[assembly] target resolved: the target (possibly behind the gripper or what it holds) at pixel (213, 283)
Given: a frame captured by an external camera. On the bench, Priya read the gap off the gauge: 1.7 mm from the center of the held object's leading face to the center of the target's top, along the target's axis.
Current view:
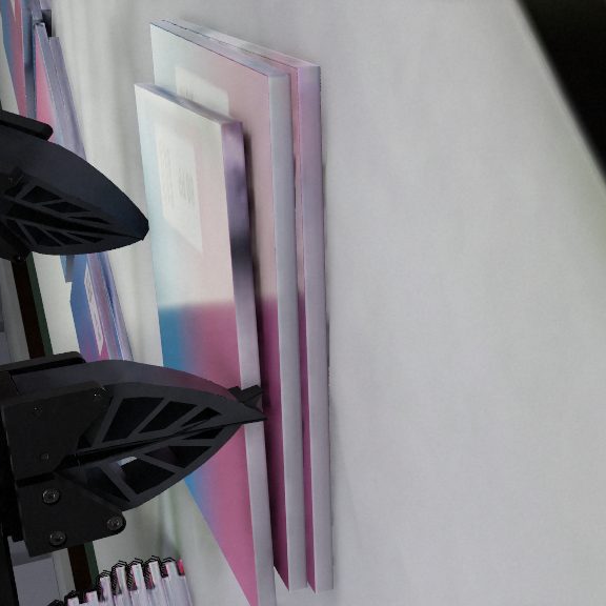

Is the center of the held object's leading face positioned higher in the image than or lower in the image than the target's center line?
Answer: lower

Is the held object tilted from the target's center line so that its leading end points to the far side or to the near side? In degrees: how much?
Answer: near side, 0.8°

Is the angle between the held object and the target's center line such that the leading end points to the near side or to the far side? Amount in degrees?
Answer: near side, 0.8°

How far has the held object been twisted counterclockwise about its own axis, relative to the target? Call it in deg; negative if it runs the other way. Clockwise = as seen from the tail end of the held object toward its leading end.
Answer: 3.8

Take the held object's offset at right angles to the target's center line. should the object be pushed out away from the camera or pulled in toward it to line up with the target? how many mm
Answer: pulled in toward the camera, 16 mm

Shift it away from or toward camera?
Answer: Toward

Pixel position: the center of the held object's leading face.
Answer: [208, 327]

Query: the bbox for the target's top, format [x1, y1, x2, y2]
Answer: [149, 21, 289, 593]

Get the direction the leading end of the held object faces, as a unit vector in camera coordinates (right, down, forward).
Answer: [0.93, -0.15, 0.32]

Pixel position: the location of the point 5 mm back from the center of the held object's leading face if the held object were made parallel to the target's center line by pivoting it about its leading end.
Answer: [196, 329]

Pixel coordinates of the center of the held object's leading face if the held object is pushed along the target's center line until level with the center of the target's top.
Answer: [211, 326]

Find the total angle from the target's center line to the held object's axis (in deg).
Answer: 0.8°

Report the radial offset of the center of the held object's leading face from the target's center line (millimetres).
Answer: 24 mm
